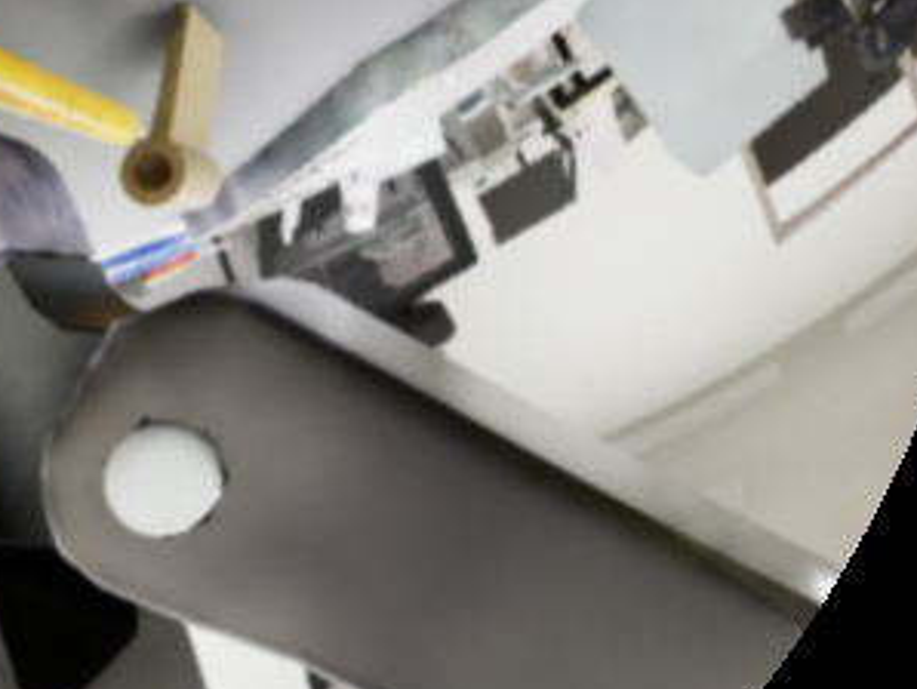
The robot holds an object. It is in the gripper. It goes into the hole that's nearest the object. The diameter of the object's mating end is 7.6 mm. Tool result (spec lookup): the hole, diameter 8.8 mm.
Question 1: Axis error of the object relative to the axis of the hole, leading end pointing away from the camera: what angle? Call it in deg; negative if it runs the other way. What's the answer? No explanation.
+0.3
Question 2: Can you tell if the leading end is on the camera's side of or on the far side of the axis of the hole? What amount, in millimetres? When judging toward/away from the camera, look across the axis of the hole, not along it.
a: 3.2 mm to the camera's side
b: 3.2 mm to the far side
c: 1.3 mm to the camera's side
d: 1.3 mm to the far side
b
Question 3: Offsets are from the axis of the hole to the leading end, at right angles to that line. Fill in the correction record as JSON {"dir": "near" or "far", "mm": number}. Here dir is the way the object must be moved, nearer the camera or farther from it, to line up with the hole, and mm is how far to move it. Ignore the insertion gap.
{"dir": "near", "mm": 3.2}
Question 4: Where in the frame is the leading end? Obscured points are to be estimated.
[138, 132]
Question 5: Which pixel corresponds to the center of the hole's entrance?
[152, 171]
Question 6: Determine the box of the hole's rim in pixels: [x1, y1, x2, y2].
[133, 151, 171, 191]
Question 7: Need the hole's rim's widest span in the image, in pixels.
41 px
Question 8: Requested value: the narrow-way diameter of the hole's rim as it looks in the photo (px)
37 px
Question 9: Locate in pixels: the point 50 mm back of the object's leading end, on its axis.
[49, 98]
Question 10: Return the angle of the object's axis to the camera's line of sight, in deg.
17.8 degrees
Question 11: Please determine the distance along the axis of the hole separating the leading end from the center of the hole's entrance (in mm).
8.3 mm
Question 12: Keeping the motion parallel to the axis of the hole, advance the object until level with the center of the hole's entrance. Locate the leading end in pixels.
[148, 135]
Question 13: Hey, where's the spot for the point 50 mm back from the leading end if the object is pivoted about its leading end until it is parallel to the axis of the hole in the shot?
[47, 100]
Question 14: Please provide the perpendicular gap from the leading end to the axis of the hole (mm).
7.9 mm
